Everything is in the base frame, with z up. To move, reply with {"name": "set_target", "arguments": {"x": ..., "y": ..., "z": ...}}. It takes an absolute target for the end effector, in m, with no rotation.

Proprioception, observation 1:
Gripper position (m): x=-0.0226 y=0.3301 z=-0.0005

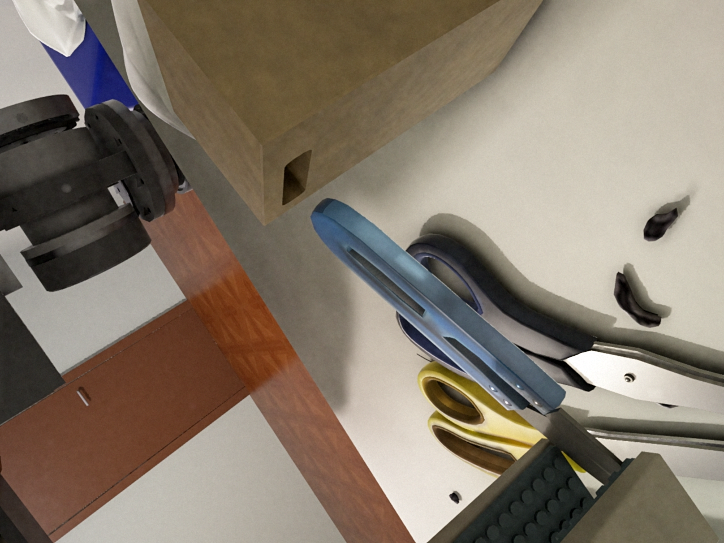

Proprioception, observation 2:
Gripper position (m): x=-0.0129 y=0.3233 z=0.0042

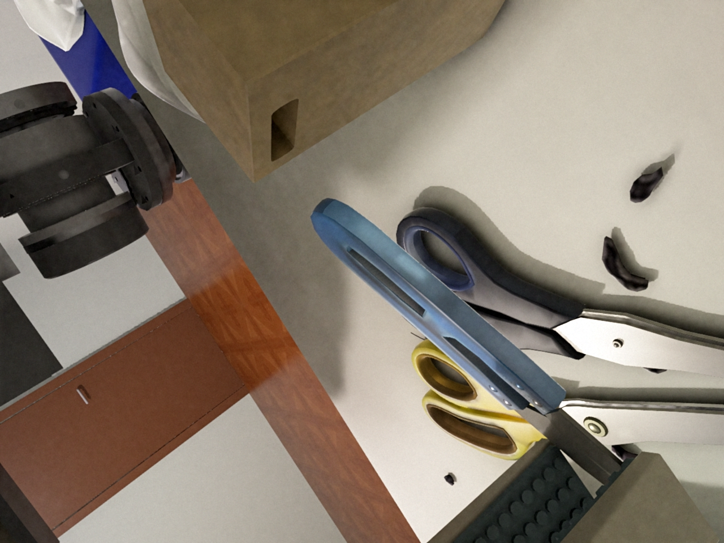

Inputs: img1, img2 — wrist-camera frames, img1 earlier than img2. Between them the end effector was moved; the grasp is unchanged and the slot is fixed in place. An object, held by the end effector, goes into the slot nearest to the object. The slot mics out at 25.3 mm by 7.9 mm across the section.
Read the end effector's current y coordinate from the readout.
0.3233 m
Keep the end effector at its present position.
{"name": "set_target", "arguments": {"x": -0.0129, "y": 0.3233, "z": 0.0042}}
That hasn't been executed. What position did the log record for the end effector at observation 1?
x=-0.0226 y=0.3301 z=-0.0005
